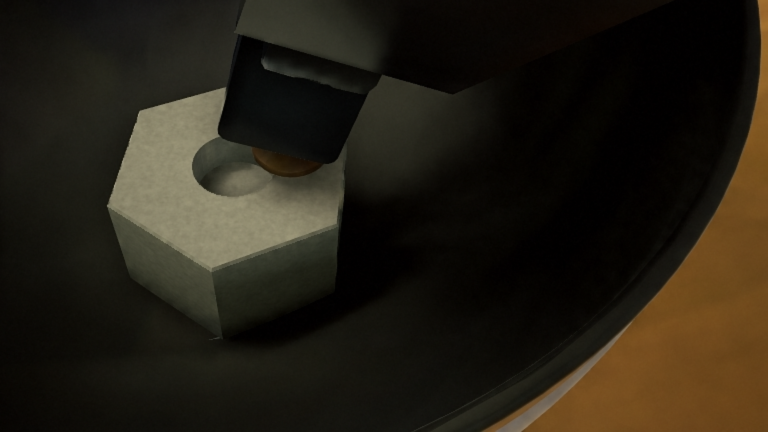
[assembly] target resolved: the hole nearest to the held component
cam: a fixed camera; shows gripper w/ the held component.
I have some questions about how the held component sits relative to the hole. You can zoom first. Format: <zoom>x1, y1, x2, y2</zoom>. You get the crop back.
<zoom>140, 0, 420, 280</zoom>
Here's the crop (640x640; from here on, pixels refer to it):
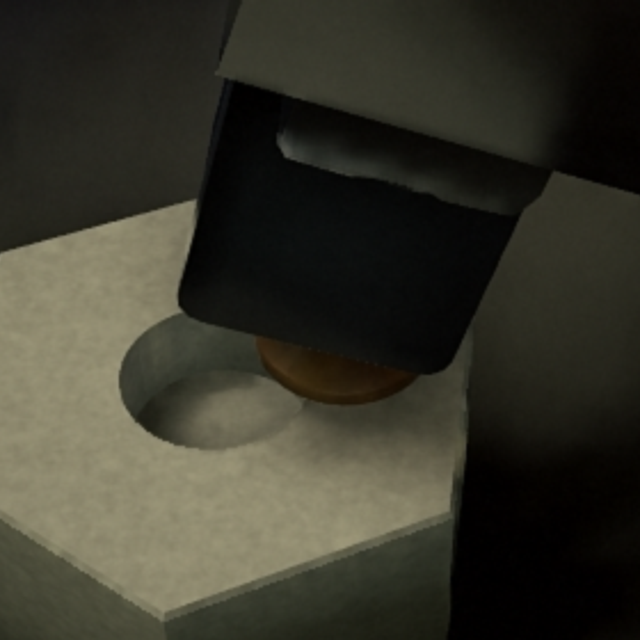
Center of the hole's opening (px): (215, 376)
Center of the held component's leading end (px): (345, 340)
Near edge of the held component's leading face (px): (351, 408)
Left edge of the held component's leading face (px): (255, 344)
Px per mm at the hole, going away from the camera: 8.9
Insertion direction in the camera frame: [-0.09, 0.61, 0.79]
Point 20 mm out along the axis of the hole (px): (197, 201)
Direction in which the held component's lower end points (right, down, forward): [-0.09, 0.61, 0.79]
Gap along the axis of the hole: 2 mm
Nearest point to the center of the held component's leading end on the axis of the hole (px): (214, 361)
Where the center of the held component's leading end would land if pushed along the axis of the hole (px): (345, 355)
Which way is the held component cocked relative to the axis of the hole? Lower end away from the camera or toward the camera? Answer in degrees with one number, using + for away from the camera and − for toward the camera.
0
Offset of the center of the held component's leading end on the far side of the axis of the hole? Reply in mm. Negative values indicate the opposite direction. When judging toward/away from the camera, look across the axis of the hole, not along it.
2
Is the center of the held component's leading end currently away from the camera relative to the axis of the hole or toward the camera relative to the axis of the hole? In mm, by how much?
2 mm away
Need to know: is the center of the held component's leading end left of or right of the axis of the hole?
Right
